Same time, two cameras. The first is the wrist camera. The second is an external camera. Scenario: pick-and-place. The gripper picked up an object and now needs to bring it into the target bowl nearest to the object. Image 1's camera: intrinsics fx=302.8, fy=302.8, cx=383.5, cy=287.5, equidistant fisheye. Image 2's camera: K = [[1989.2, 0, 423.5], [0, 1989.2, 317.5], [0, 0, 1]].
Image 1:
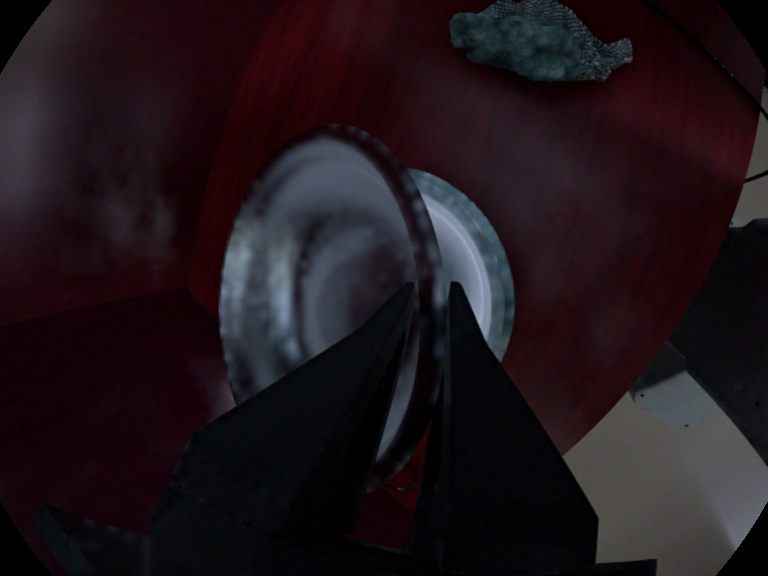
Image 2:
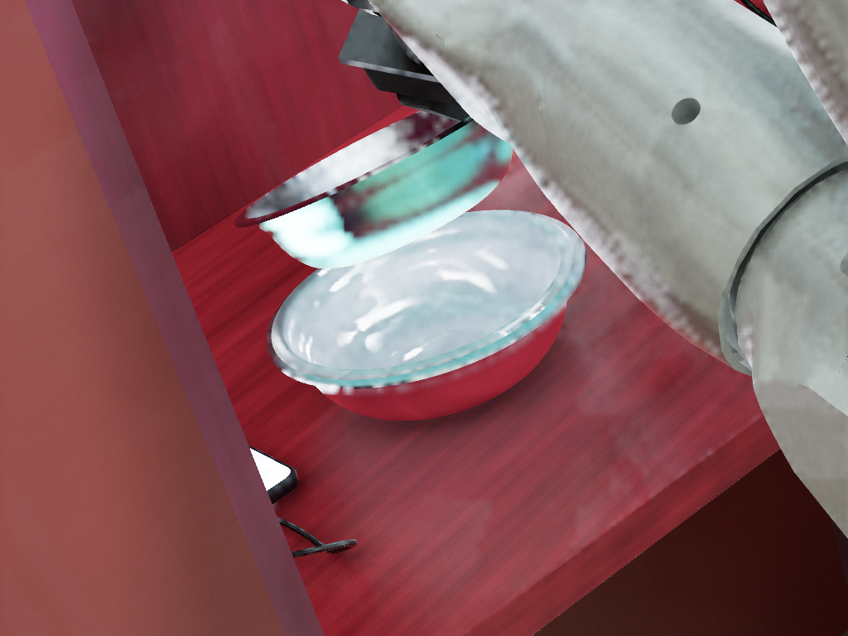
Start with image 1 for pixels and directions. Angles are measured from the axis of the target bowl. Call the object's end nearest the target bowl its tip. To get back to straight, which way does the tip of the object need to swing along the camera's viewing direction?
Away from the camera
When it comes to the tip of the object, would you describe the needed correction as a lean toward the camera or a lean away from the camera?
Away
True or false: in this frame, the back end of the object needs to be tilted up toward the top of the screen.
False
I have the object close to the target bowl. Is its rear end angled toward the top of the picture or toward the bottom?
Top
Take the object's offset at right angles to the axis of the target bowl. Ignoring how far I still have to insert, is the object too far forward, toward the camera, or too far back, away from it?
It's too far forward.
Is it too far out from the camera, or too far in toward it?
Too far in toward the camera, 8.0 mm.
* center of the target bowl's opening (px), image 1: (370, 303)
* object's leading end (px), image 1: (349, 310)
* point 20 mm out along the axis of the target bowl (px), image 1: (355, 309)
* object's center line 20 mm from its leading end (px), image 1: (320, 311)
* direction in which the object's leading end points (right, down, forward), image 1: [0.66, 0.03, 0.75]
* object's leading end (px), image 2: (414, 225)
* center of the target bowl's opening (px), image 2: (420, 288)
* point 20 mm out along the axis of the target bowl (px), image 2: (410, 257)
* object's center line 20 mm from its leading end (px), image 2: (398, 193)
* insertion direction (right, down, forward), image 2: [0.28, 0.84, 0.46]
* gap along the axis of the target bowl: 0.0380 m
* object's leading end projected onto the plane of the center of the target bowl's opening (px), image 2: (434, 284)
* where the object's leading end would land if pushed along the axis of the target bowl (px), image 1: (379, 298)
